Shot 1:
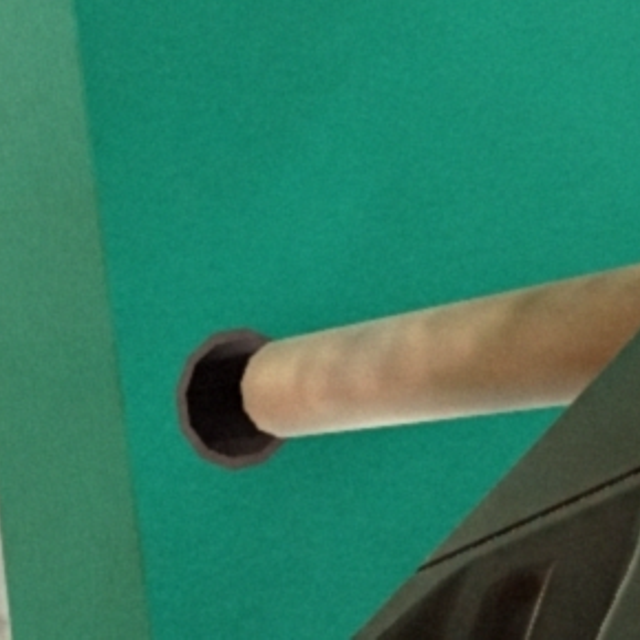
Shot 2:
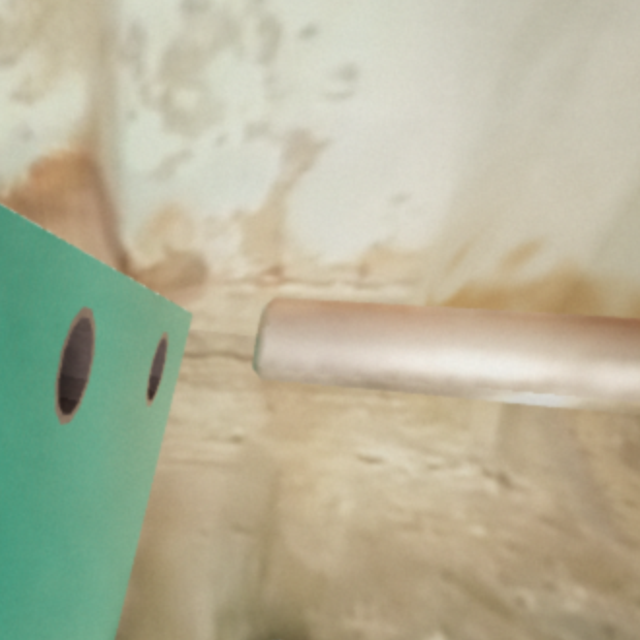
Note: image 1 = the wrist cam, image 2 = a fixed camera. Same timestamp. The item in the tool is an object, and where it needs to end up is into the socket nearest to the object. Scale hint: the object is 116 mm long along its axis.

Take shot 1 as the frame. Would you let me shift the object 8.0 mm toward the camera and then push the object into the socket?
No. That move goes the wrong way. Tilt the object's back end 6 deg away from the camera, pivoting on its leading end. Move the object 8.0 mm away from the camera. Then slide it straight in.

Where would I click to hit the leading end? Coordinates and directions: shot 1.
(281, 388)

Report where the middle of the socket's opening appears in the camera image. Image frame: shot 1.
(239, 397)

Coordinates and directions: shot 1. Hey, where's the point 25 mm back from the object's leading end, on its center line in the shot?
(395, 369)

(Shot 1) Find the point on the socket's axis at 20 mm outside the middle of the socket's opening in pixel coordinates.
(332, 381)

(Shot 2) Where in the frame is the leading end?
(258, 338)

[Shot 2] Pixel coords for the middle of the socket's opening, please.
(76, 367)

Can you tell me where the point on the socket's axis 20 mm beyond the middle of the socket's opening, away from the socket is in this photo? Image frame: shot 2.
(219, 397)

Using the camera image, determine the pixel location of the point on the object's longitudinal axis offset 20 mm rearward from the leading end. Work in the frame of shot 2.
(432, 351)

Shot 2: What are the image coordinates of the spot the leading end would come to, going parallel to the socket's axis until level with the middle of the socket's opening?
(88, 307)

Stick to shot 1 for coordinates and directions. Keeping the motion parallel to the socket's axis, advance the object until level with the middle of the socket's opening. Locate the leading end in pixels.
(176, 407)
